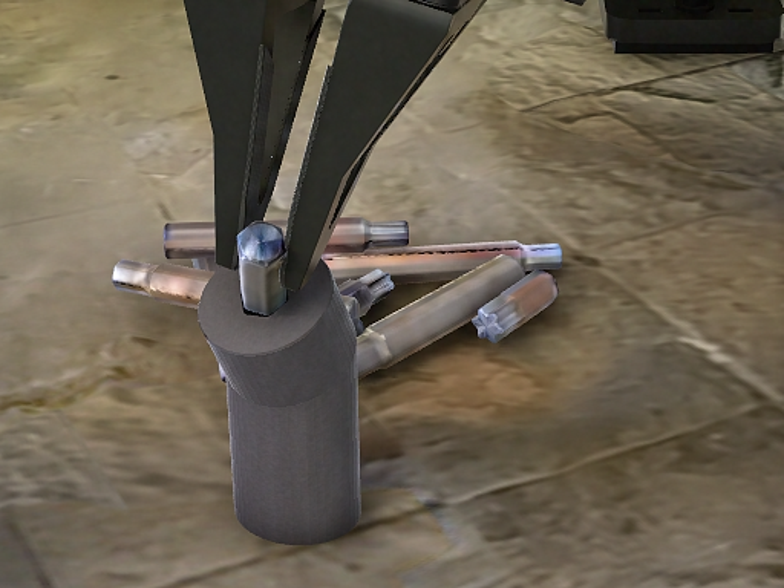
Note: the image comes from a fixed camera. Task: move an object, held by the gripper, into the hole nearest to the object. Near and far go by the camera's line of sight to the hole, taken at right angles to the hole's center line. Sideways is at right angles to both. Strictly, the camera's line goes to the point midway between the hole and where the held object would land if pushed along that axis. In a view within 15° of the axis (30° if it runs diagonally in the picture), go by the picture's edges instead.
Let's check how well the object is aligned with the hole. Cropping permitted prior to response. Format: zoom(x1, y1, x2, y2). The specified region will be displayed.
zoom(150, 150, 330, 330)
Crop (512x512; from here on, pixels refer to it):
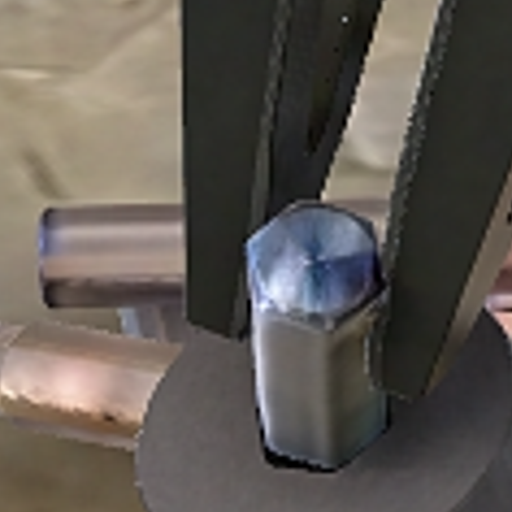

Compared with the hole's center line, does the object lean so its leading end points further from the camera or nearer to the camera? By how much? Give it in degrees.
Further, 22 degrees

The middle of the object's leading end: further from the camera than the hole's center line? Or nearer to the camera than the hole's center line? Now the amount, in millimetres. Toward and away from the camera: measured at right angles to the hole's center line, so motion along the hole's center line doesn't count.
Nearer, 0.9 mm

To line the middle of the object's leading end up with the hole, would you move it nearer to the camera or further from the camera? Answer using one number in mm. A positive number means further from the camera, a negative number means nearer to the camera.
0.9

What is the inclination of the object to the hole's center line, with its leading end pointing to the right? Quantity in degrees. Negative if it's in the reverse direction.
-9

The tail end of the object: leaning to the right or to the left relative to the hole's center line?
Right
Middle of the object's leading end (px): (321, 410)
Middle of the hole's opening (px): (324, 417)
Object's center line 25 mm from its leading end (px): (316, 285)
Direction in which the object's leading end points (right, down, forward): [-0.05, 0.38, 0.92]
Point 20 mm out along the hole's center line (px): (249, 261)
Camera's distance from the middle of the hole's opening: 42.8 cm
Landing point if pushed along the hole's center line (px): (328, 424)
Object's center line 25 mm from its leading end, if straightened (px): (226, 212)
